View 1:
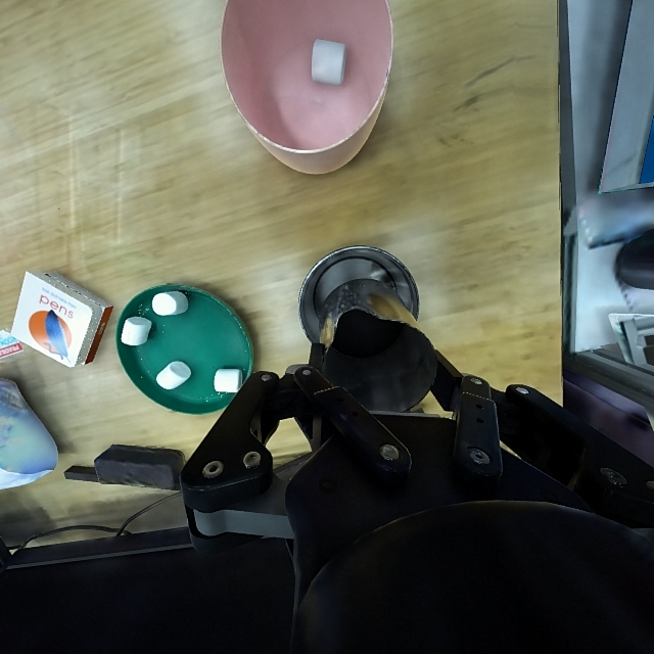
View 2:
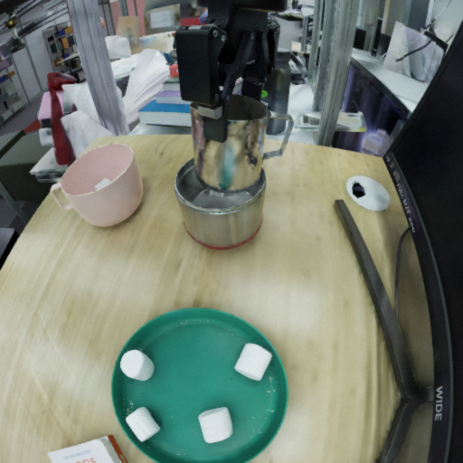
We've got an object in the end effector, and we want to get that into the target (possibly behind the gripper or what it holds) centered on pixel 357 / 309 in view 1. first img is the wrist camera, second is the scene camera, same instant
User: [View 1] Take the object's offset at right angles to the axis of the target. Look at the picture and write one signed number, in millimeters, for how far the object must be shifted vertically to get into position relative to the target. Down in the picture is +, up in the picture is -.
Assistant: -9 mm

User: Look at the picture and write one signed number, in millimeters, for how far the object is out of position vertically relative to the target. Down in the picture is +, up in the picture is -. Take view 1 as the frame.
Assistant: +9 mm

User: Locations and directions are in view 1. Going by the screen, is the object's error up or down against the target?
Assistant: The error is down on the screen.

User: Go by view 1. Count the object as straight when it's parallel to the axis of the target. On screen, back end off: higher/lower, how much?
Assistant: Lower, 6°

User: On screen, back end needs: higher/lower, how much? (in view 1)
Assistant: Higher, 6°

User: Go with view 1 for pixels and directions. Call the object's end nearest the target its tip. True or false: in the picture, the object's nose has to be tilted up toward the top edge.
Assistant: False

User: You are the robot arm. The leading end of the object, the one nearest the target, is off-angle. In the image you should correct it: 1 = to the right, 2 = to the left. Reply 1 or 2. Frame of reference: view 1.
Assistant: 1

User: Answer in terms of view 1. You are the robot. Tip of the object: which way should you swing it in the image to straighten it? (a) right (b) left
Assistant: a

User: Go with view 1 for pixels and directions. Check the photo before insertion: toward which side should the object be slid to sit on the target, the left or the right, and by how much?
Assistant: The left, 4 mm
